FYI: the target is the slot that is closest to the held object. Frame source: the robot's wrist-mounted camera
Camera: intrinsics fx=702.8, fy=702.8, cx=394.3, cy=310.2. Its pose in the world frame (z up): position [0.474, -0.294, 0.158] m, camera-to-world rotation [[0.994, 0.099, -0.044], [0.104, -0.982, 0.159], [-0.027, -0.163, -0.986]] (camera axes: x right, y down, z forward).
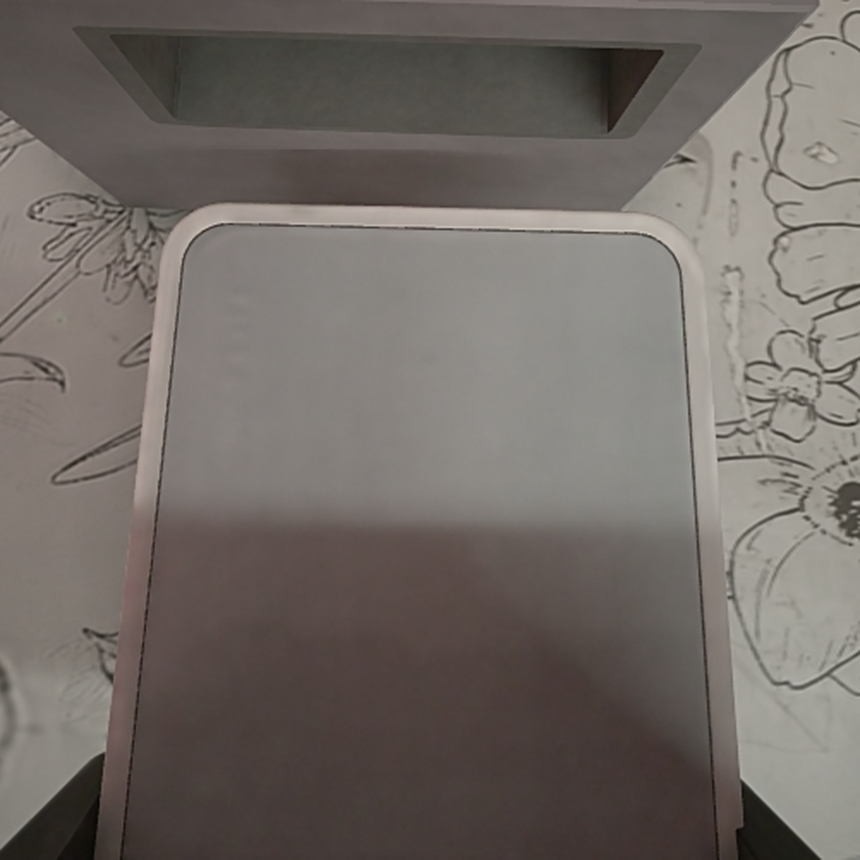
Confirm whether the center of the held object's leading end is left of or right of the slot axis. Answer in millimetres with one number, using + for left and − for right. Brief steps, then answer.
Leading end at (428, 234), slot at (386, 90)
Gap along the axis ≈ 21.4 mm
Pushed straight in, it lands at (434, 91)
Its miss has a component of 47.1 px right
Scale that way ≈ 6.9 px/mm
Offset = 47.1 / 6.9 = 6.8 mm
Answer: -6.8

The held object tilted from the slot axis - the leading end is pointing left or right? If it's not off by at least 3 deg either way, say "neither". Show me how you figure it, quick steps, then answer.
Leading end at (428, 234)
50 mm back along its center line: (420, 618)
If it were straight, that would be at (413, 611)
The difference has a component of 6.1 px right
At about 7.95 px/mm, that's 6.1 / 7.95 = 0.8 mm
Its rear end leans asin(0.8 / 50) = 1° that way, so its leading end points left
Answer: neither

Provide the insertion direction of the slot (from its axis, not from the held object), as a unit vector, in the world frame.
[-0.06, 1.00, 0.00]

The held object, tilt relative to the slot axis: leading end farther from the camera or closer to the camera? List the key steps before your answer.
Leading end at (428, 234)
50 mm back along its center line: (420, 618)
If it were straight, that would be at (413, 611)
The difference has a component of 7.8 px closer to the camera
At about 2.13 px/mm, that's 7.8 / 2.13 = 3.7 mm
Its rear end leans asin(3.7 / 50) = 4° that way, so its leading end points farther from the camera
Answer: farther

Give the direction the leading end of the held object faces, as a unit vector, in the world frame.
[-0.08, 0.99, -0.07]

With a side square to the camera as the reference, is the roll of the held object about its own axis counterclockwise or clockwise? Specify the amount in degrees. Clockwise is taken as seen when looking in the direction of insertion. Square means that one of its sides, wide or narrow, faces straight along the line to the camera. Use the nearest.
clockwise, 1 deg

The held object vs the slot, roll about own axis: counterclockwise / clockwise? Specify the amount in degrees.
0 deg

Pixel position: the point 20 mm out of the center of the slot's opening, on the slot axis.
(380, 223)

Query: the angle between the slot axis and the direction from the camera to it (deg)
63 deg

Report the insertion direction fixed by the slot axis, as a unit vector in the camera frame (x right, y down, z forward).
[0.05, -0.99, 0.16]

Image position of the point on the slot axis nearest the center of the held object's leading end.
(379, 233)
